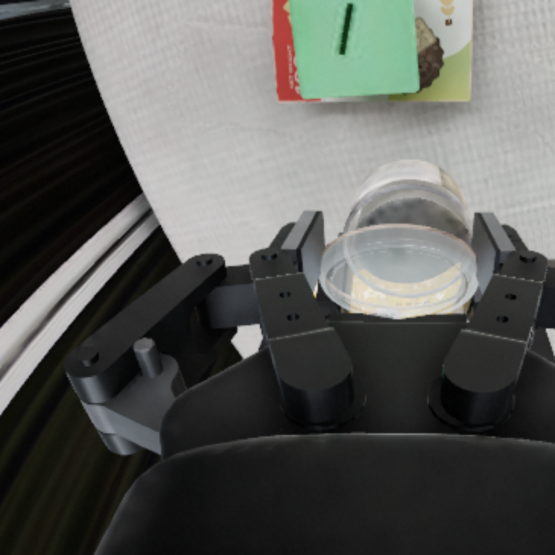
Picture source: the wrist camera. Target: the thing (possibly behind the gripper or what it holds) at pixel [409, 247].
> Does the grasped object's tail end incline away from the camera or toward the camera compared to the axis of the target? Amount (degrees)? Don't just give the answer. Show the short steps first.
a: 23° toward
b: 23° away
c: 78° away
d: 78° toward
If it were straight, the grasped object would be seen about 36° from end-on
It's seen about 59° from end-on
Its tail end leans 59 - 36 = 23° away from the camera, so its leading end points toward the camera
Final answer: b
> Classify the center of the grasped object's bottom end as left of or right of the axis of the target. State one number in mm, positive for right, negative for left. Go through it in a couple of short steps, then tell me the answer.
Leading end at (399, 271), target at (409, 247)
Gap along the axis ≈ 18.3 mm
Pushed straight on, it lands at (399, 247)
Its miss has a component of 10.0 px left
Scale that way ≈ 2.31 px/mm
Offset = 10.0 / 2.31 = 4.3 mm
Final answer: -4.3
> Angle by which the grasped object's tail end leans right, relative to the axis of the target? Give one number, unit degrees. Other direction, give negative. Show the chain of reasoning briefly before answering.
Leading end at (399, 271)
10 mm back along its center line: (398, 294)
If it were straight, that would be at (399, 287)
The difference has a component of 0.4 px left
At about 2.64 px/mm, that's 0.4 / 2.64 = 0.2 mm
Its tail end leans asin(0.2 / 10) = 1° that way, so its leading end points right
Final answer: -1
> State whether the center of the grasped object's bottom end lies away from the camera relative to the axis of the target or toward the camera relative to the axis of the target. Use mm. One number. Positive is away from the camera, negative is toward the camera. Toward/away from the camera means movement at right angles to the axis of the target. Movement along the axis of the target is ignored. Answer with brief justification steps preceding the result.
Leading end at (399, 271), target at (409, 247)
Gap along the axis ≈ 18.3 mm
Pushed straight on, it lands at (399, 247)
Its miss has a component of 0.2 px toward the camera
Scale that way ≈ 1.92 px/mm
Offset = 0.2 / 1.92 = 0.1 mm
Final answer: -0.1
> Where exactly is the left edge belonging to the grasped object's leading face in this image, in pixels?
(320, 269)
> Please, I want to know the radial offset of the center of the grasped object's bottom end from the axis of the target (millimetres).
4.3
